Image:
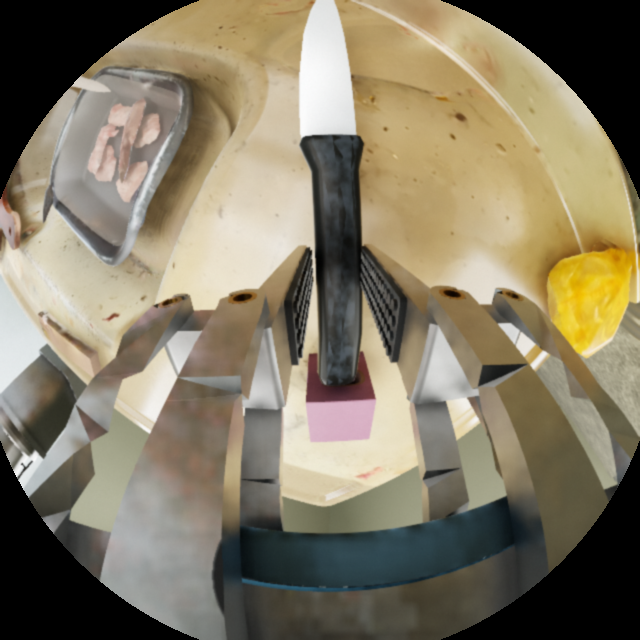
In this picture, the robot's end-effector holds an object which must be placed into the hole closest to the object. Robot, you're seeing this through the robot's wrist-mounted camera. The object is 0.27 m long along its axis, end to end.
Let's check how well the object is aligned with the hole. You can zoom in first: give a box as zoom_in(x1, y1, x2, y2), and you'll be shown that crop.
zoom_in(250, 250, 470, 470)
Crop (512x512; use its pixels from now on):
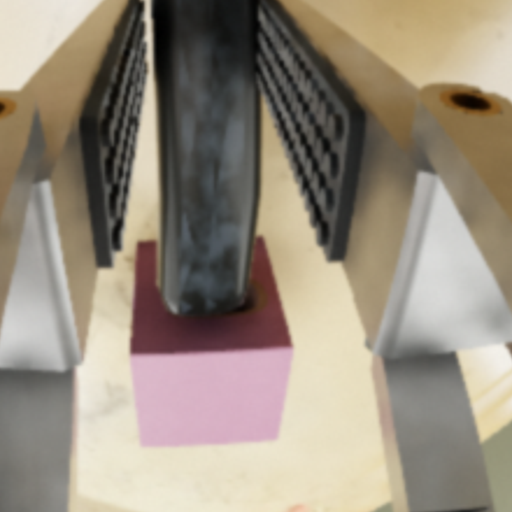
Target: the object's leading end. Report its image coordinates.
(202,306)
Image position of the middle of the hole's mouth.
(215,297)
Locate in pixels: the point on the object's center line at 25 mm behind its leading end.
(203,238)
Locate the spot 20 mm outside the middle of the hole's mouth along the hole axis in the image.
(216,245)
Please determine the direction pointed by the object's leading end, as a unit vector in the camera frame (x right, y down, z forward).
[0.04, 0.88, 0.47]
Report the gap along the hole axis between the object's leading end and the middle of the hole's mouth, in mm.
3.4 mm
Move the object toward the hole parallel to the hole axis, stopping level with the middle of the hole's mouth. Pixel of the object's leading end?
(202,315)
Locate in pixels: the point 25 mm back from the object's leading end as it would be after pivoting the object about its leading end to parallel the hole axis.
(202,237)
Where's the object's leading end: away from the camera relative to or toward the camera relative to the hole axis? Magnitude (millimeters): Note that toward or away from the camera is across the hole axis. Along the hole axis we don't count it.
Toward, 8.2 mm
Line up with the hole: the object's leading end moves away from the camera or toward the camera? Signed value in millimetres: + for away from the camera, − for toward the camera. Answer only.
8.2
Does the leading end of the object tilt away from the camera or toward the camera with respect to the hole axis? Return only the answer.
Away
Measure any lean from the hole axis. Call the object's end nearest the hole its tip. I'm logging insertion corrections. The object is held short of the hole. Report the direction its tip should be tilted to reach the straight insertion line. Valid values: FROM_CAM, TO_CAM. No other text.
TO_CAM
